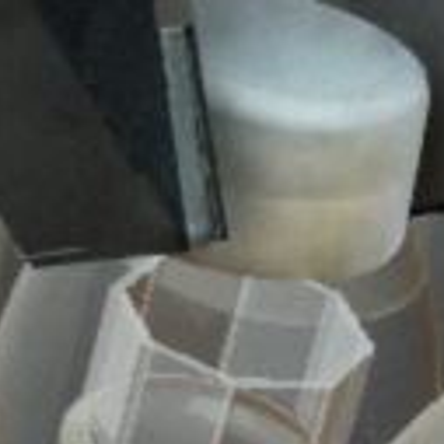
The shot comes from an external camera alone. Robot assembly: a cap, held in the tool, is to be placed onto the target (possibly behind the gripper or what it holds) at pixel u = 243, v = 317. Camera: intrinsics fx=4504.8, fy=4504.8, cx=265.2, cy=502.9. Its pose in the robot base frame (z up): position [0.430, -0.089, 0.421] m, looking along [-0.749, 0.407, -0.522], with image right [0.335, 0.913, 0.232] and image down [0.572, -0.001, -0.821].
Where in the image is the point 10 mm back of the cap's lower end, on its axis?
[260, 120]

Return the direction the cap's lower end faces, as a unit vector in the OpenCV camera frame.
[-0.18, 0.88, 0.44]

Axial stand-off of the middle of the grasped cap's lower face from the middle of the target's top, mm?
9 mm

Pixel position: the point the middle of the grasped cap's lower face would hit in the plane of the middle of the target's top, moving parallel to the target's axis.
[223, 285]

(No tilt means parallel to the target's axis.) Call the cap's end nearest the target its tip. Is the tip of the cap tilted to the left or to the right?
The tip is tilted to the right.

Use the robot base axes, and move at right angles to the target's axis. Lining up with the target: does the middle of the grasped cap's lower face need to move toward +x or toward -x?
+x

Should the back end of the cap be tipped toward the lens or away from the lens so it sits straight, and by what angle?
Toward the lens, 5°

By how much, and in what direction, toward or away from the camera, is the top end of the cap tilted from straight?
5° away from the camera

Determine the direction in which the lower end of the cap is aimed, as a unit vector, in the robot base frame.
[0.11, 0.02, -0.99]

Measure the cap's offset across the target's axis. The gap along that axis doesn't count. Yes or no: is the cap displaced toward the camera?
No

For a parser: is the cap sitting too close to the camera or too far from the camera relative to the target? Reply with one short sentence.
It is too far from the camera.

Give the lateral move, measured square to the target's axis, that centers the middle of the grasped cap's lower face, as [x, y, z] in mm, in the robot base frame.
[6.1, 0.0, 0.0]

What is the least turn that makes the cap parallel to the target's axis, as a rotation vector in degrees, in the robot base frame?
[-1, 6, 0]
